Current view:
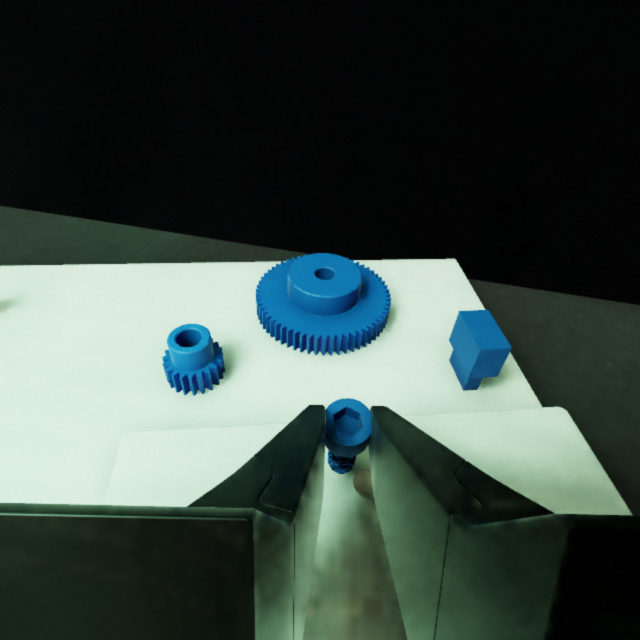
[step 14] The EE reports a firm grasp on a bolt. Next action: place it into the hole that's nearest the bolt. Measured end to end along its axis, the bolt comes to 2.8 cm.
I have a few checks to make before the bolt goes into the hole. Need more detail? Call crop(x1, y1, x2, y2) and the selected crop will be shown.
crop(270, 370, 430, 530)
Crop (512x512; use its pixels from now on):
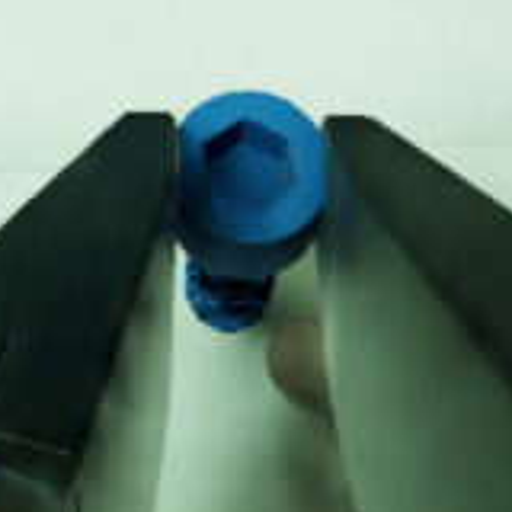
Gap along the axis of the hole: 4.3 mm
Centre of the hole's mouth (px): [316, 360]
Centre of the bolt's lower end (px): [227, 288]
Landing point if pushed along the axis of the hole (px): [223, 311]
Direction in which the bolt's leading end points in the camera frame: [-0.02, 0.60, 0.80]
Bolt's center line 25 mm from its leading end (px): [246, 180]

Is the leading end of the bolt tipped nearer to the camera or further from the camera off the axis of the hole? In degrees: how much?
Further, 11.2°

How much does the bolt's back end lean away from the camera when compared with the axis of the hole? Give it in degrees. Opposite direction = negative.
-11.2
